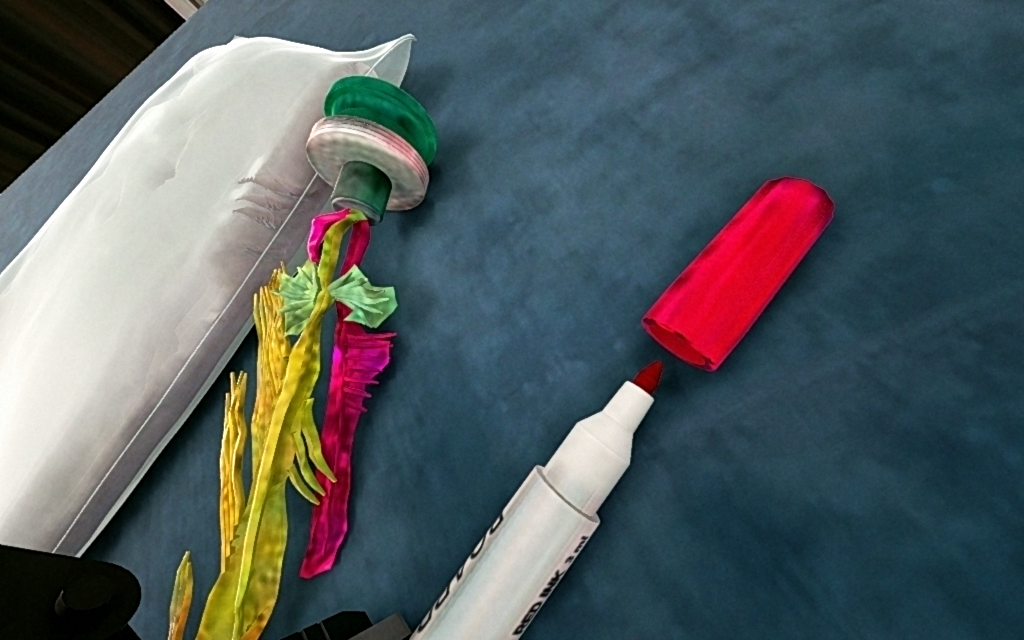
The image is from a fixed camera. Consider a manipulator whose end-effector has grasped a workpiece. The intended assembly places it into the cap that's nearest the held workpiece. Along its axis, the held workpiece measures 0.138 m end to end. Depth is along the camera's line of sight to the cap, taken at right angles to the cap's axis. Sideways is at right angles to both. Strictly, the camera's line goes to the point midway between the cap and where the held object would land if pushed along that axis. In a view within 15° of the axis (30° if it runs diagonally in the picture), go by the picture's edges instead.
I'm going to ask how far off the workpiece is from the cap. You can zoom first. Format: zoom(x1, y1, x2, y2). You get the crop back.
zoom(520, 240, 740, 460)
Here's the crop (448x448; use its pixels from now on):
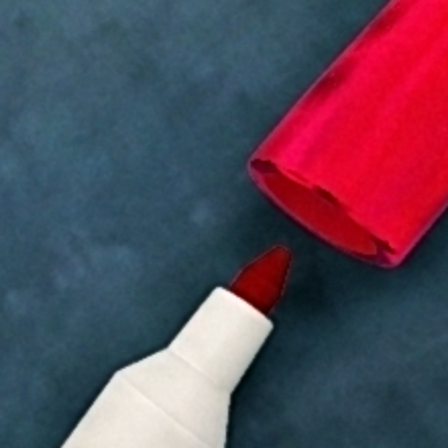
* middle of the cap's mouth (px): (317, 213)
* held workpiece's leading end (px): (284, 250)
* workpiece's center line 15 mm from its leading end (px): (198, 371)
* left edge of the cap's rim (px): (263, 175)
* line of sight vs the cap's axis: 76°
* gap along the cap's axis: 5.0 mm
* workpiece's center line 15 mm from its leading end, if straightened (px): (189, 364)
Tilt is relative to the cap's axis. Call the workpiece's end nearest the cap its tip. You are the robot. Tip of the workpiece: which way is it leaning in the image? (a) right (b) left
b
